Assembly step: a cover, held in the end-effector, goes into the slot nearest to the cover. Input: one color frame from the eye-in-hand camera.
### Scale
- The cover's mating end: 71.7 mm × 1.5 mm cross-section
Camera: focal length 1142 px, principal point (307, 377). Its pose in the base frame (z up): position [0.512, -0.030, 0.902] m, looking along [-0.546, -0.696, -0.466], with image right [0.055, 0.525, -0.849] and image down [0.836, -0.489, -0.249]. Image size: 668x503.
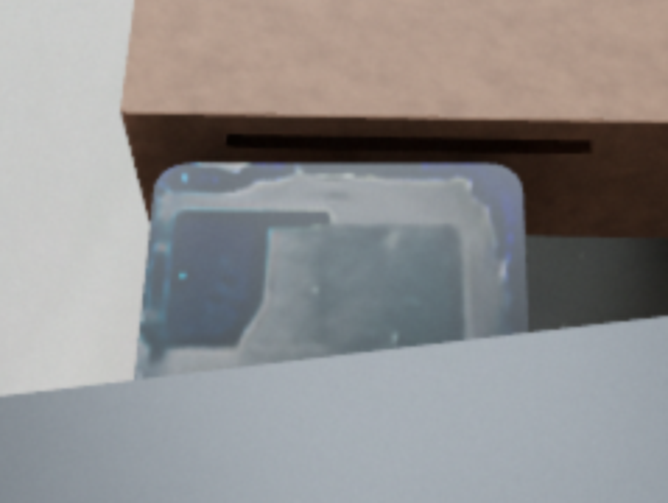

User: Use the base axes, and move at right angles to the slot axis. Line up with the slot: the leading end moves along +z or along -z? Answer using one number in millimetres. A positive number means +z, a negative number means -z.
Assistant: -15
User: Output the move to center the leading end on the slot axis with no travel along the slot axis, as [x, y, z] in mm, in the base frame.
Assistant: [0.6, 3.6, -15.2]
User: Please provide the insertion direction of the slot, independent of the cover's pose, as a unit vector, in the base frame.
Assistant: [-0.99, 0.17, 0.00]
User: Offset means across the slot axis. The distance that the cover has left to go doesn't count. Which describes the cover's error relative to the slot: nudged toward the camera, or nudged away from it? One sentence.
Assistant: It's nudged toward the camera.
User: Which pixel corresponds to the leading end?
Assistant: (335, 163)
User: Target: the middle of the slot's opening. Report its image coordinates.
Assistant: (408, 144)
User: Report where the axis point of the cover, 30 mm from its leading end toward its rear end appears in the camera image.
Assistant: (333, 297)
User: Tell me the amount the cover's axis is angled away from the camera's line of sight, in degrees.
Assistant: 55 degrees
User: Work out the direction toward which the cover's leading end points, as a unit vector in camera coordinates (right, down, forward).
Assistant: [0.02, -0.91, 0.42]
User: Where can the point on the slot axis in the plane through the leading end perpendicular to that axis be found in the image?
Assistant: (408, 179)
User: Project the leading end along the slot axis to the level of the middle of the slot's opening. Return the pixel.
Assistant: (336, 127)
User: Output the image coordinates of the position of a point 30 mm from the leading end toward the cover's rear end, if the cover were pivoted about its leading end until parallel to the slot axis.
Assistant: (331, 296)
